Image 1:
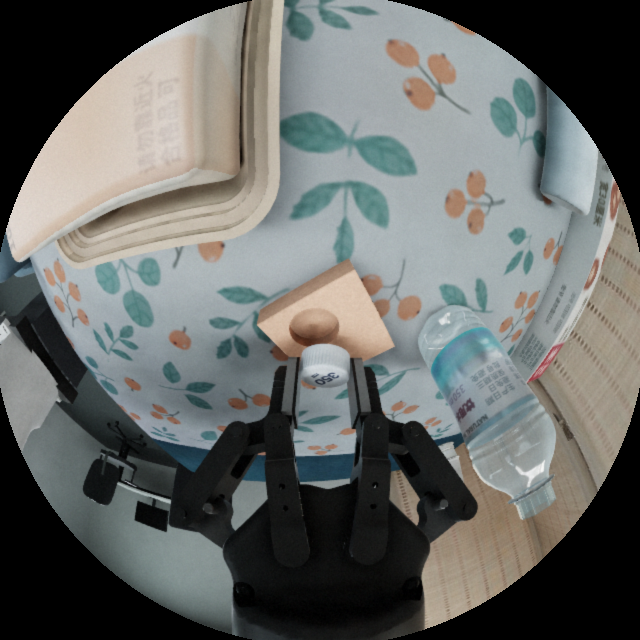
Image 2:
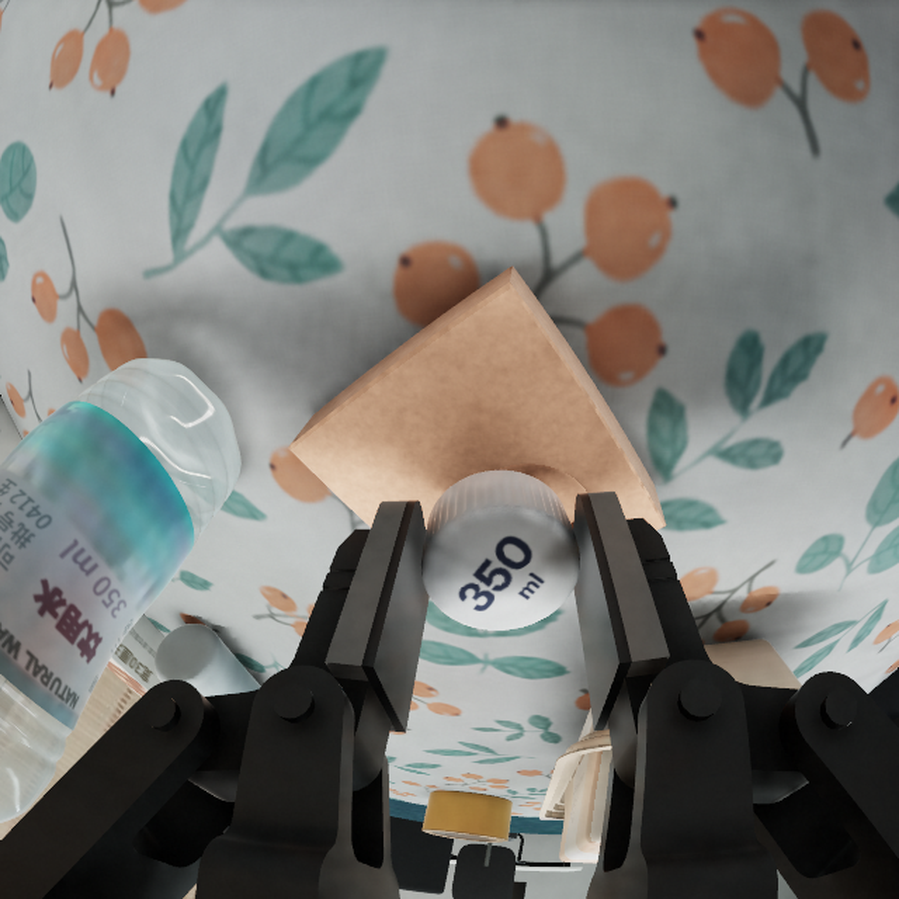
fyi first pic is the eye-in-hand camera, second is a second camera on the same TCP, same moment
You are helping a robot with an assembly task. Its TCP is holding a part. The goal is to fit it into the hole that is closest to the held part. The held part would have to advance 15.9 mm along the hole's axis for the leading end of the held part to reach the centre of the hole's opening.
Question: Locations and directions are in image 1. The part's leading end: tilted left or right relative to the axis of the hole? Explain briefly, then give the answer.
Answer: Leading end at (325, 357)
10 mm back along its center line: (324, 371)
If it were straight, that would be at (327, 369)
The difference has a component of 2.9 px left
At about 1.71 px/mm, that's 2.9 / 1.71 = 1.7 mm
Its tail end leans asin(1.7 / 10) = 10° that way, so its leading end points right
Answer: Right
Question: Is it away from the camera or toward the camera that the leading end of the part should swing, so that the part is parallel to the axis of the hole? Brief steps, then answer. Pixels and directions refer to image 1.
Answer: If it were straight, the part would be seen about 47° from end-on
It's seen about 59° from end-on
Its tail end leans 59 - 47 = 12° away from the camera, so its leading end points toward the camera
Answer: Away
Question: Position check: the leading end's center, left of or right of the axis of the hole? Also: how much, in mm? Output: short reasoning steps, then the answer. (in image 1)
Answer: Leading end at (325, 357), hole at (314, 328)
Gap along the axis ≈ 15.9 mm
Pushed straight in, it lands at (323, 339)
Its miss has a component of 7.3 px right
Scale that way ≈ 1.54 px/mm
Offset = 7.3 / 1.54 = 4.7 mm
Answer: Right, 4.7 mm
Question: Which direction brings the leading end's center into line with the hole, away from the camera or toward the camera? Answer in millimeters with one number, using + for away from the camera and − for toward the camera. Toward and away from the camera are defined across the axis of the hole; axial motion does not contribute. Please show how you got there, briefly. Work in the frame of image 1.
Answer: Image 1: leading end at (325, 357), hole at (314, 328)
Image 2: leading end at (497, 534), hole at (528, 516)
Let g be the gap along the axis, d the offset away from image 1's camera, and s the offset to the right in image 1
s ≈ 4.7 mm
In image 1 it looks 17.9 mm out along the axis: 0.64 g + 0.77 d - 0.02 s = 17.9
In image 2 it looks 4.0 mm out along the axis: 0.68 g - 0.72 d + 0.11 s = 4.0
Solving: g = 15.9 mm, d = 10.2 mm
Answer: -10.2
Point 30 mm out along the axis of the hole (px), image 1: (318, 364)
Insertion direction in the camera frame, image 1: [-0.09, -0.60, 0.79]
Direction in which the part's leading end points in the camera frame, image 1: [0.07, -0.75, 0.65]
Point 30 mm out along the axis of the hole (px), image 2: (522, 616)
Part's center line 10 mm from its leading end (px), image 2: (500, 562)
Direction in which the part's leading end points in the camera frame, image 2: [0.04, -0.38, 0.93]
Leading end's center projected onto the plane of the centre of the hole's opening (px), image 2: (503, 485)
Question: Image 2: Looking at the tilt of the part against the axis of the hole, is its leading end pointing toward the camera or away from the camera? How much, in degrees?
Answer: Away, 13°
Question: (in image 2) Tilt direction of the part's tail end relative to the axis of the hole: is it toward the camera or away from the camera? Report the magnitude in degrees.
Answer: Toward, 13°
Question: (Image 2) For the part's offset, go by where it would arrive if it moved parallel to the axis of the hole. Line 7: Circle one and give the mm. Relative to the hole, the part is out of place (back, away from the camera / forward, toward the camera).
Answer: Forward, toward the camera, 9.2 mm
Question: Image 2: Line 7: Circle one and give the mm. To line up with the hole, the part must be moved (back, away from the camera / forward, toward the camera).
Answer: Back, away from the camera, 9.2 mm
